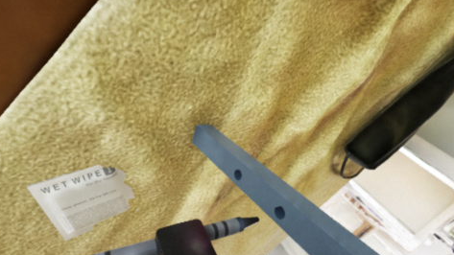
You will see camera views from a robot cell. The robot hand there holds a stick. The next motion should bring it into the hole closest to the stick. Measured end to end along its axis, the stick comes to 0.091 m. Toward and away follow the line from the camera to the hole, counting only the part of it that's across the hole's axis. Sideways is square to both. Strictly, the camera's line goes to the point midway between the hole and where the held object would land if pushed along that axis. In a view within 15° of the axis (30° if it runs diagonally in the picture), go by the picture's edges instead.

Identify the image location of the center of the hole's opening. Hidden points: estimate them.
[279, 212]
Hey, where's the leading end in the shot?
[258, 219]
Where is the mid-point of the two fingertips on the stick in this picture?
[174, 235]
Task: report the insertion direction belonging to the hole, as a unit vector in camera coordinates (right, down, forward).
[0.79, 0.03, 0.61]
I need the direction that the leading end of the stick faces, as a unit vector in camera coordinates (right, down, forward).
[0.86, -0.03, 0.50]
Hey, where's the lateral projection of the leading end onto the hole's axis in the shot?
[258, 218]
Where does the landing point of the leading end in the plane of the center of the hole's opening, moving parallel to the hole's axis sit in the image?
[279, 212]
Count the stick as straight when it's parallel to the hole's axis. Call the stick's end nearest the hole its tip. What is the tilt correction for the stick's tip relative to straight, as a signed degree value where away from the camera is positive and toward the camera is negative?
+8°
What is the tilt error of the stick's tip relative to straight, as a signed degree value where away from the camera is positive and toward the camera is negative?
-8°
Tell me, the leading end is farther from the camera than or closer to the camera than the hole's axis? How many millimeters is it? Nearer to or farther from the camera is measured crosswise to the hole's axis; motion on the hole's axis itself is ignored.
closer, 0.1 mm
